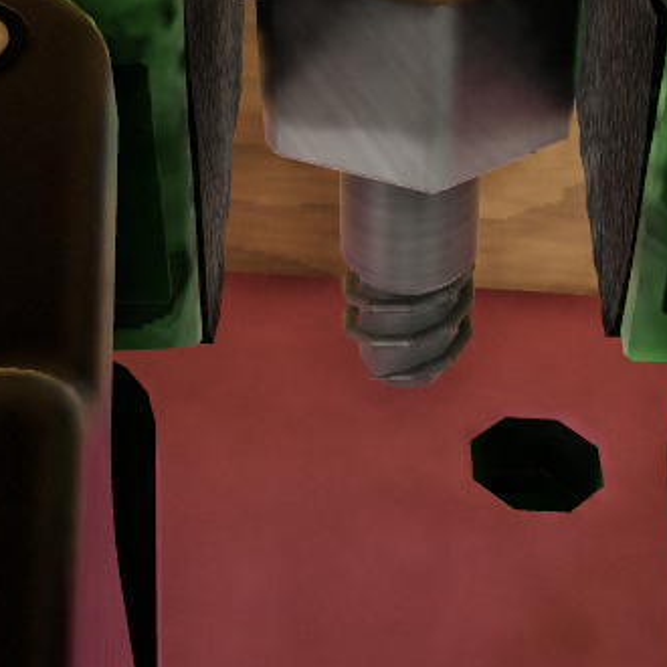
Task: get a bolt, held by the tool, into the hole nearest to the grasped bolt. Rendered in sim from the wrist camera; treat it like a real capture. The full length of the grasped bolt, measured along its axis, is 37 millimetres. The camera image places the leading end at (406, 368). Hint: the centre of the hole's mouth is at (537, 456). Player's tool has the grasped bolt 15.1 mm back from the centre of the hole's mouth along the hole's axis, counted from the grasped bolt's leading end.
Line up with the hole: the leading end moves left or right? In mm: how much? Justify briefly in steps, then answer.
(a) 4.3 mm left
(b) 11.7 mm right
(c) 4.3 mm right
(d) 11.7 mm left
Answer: Leading end at (406, 368), hole at (537, 456)
Gap along the axis ≈ 15.1 mm
Pushed straight in, it lands at (388, 508)
Its miss has a component of 138.7 px left
Scale that way ≈ 11.9 px/mm
Offset = 138.7 / 11.9 = 11.7 mm
Answer: b
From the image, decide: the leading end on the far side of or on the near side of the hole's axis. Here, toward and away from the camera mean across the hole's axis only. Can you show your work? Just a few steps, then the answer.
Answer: Leading end at (406, 368), hole at (537, 456)
Gap along the axis ≈ 15.1 mm
Pushed straight in, it lands at (388, 508)
Its miss has a component of 75.6 px to the near side
Scale that way ≈ 8.45 px/mm
Offset = 75.6 / 8.45 = 8.9 mm
Answer: Near side
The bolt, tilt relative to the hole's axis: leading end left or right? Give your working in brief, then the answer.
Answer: Leading end at (406, 368)
30 mm back along its center line: (414, 16)
If it were straight, that would be at (452, 19)
The difference has a component of 38.5 px left
At about 15.39 px/mm, that's 38.5 / 15.39 = 2.5 mm
Its back end leans asin(2.5 / 30) = 5° that way, so its leading end points right
Answer: Right
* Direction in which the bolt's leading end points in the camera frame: [-0.06, 0.82, 0.57]
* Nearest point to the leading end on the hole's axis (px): (565, 322)
